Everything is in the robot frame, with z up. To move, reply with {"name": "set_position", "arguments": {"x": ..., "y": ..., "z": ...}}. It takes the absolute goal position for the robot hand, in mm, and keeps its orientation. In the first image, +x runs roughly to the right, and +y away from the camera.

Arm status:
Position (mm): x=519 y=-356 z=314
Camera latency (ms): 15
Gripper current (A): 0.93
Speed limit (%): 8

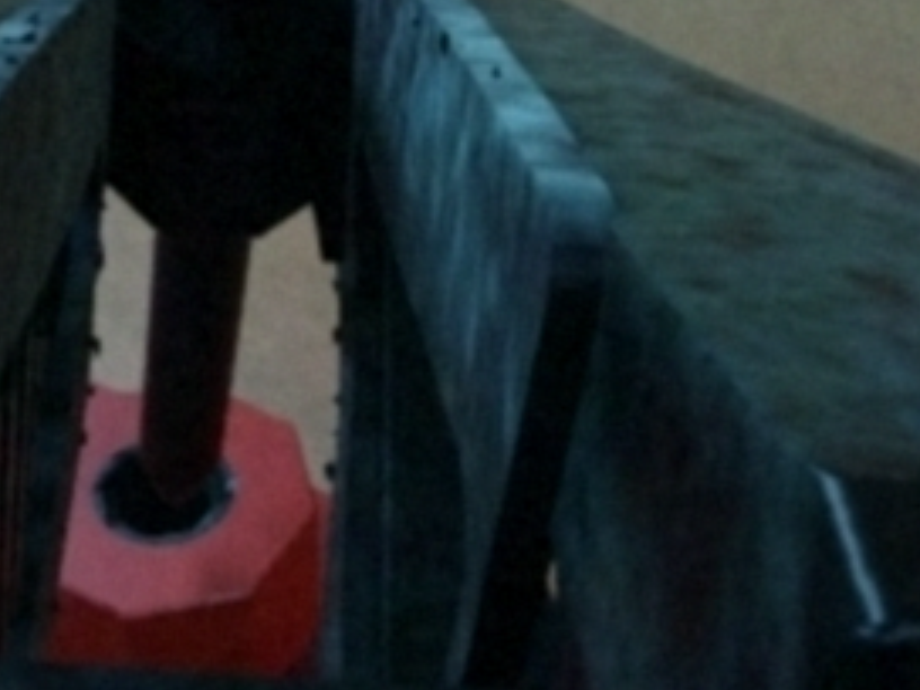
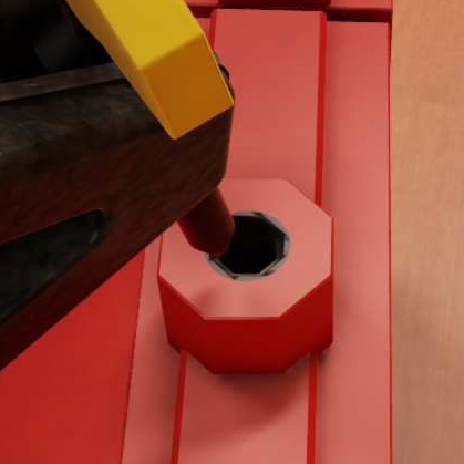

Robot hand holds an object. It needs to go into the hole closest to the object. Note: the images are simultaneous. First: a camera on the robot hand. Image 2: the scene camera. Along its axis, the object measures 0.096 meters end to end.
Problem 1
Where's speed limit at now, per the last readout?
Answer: 8%
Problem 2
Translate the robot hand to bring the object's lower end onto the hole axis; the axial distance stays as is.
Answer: {"name": "set_position", "arguments": {"x": 517, "y": -351, "z": 314}}
